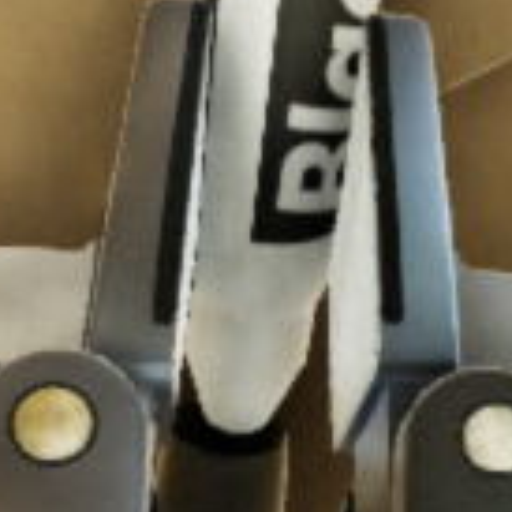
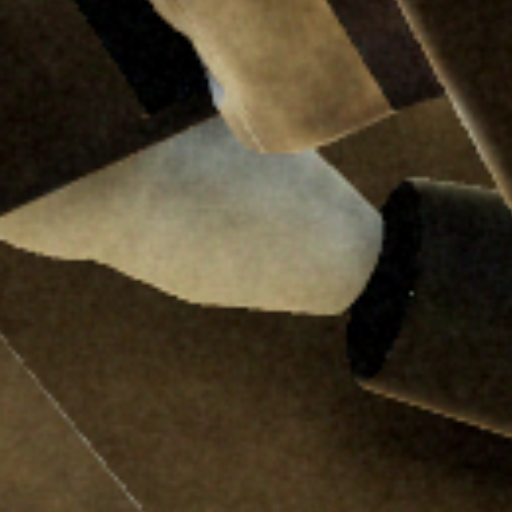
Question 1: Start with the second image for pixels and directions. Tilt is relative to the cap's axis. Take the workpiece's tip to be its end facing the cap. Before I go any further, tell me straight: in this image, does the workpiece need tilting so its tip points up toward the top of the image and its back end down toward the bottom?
Yes

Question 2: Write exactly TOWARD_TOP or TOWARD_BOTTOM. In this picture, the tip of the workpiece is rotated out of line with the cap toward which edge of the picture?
TOWARD_BOTTOM

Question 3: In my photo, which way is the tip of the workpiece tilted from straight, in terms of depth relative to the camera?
Away from the camera

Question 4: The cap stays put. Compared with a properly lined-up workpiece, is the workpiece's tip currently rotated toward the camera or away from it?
The tip is rotated 9° away from the camera.

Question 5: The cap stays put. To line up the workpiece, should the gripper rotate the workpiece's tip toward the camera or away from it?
Rotate the tip 9° toward the camera.

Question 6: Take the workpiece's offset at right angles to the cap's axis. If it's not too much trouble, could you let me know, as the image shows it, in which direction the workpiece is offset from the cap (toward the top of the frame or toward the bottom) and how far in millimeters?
Toward the top of the frame, 0.8 mm

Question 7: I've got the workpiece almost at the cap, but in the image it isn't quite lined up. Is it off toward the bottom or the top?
top

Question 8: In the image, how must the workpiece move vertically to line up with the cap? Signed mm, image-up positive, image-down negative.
-0.8 mm
